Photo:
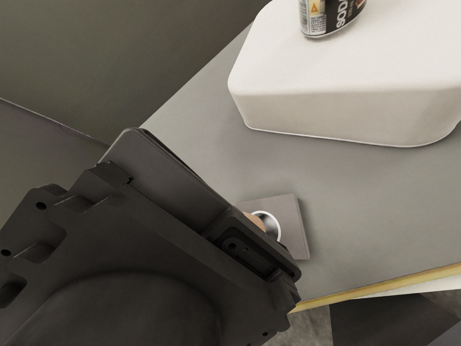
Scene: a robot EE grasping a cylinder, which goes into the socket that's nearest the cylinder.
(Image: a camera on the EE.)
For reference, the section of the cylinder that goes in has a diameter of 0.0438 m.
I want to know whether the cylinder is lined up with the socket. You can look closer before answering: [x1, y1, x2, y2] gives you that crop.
[210, 180, 310, 280]
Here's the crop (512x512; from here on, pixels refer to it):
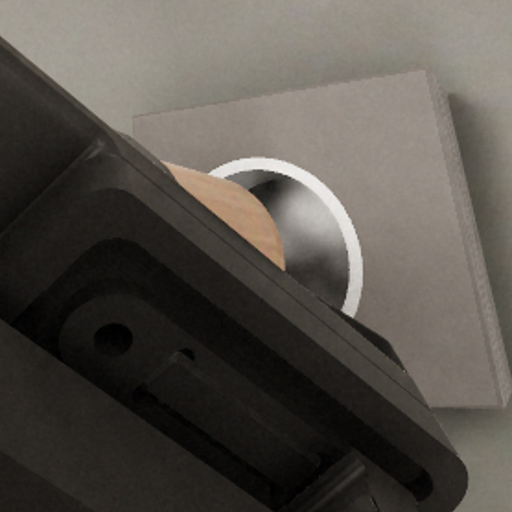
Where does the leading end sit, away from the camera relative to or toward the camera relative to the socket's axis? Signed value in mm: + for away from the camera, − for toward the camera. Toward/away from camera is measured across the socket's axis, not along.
14.4
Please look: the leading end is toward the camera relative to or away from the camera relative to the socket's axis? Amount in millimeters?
Away, 14.4 mm
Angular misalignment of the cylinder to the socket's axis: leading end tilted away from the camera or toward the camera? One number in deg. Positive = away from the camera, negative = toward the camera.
-1
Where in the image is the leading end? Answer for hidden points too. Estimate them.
(205, 259)
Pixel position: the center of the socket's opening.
(259, 260)
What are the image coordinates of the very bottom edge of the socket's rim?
(263, 359)
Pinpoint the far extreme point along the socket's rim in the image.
(178, 258)
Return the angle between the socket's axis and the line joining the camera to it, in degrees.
19 deg
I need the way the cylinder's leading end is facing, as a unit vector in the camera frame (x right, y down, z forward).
[0.50, 0.33, 0.80]
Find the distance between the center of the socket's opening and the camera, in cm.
22.0 cm
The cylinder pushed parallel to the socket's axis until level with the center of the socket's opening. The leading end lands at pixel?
(208, 259)
